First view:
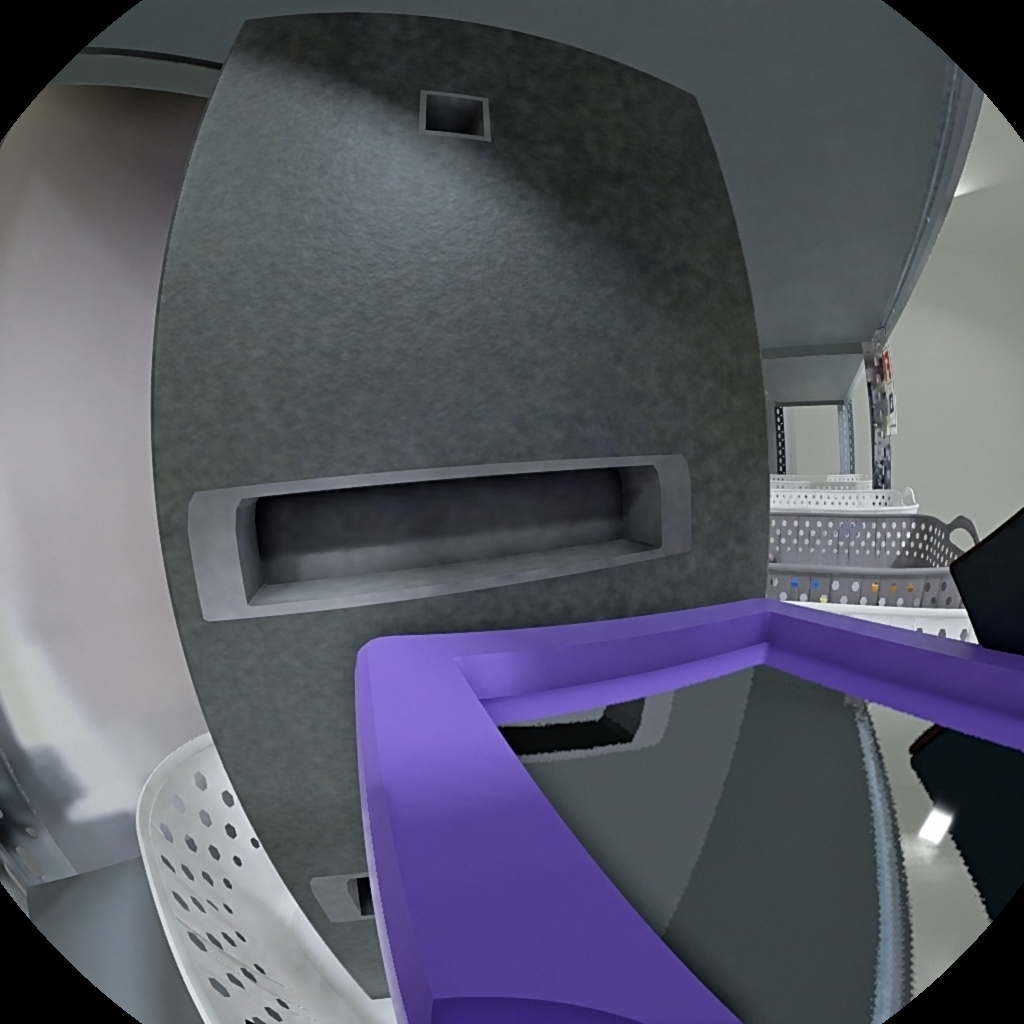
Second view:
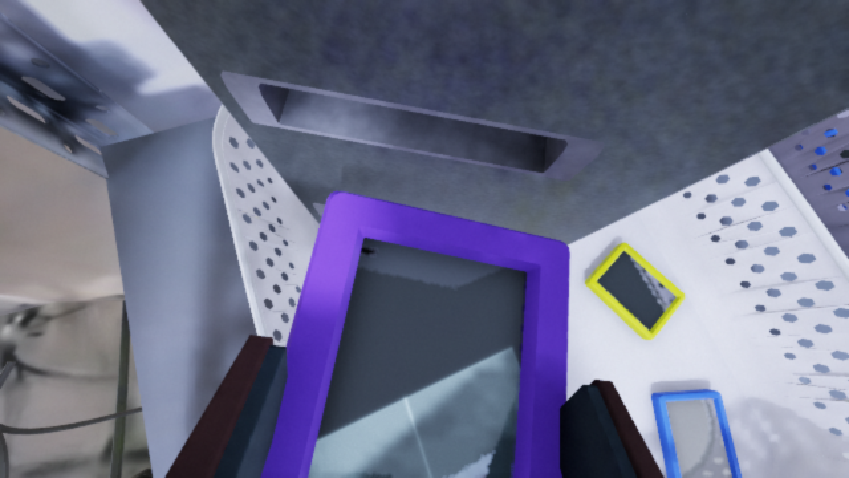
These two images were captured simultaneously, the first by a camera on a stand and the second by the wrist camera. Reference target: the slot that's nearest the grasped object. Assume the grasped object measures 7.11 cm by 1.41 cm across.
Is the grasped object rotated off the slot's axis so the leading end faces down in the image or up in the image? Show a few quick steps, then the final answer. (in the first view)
Leading end at (607, 662)
30 mm back along its center line: (763, 752)
If it were straight, that would be at (761, 764)
The difference has a component of 12.6 px up in the image
At about 8.23 px/mm, that's 12.6 / 8.23 = 1.5 mm
Its rear end leans asin(1.5 / 30) = 3° that way, so its leading end points down in the image
=> down
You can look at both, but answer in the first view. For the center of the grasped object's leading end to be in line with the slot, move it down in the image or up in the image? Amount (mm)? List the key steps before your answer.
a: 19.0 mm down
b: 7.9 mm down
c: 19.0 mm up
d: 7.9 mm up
Leading end at (607, 662), slot at (474, 528)
Gap along the axis ≈ 14.6 mm
Pushed straight in, it lands at (563, 631)
Its miss has a component of 111.1 px down in the image
Scale that way ≈ 5.86 px/mm
Offset = 111.1 / 5.86 = 19.0 mm
=> c
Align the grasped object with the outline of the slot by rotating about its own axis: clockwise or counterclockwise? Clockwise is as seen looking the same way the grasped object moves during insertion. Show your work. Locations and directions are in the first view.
Across its leading end, its midline runs from (603, 704) to (611, 616)
Matched to the slot, that would run from (607, 702) to (606, 617)
So it's rolled about 7° clockwise
=> counterclockwise
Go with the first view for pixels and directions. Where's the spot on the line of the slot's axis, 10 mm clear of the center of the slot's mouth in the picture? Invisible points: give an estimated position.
(494, 538)
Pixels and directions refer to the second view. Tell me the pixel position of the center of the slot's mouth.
(413, 132)
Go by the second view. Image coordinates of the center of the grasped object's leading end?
(451, 222)
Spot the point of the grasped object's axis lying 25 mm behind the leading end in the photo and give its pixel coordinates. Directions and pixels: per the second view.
(438, 306)
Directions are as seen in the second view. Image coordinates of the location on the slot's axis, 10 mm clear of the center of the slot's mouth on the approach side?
(406, 168)
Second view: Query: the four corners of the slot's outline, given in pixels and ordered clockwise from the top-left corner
(253, 81), (573, 141), (543, 173), (279, 124)
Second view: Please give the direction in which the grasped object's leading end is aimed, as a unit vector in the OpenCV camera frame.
[0.16, -0.94, 0.31]
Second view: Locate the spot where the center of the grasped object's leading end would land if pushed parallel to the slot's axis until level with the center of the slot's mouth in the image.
(457, 177)
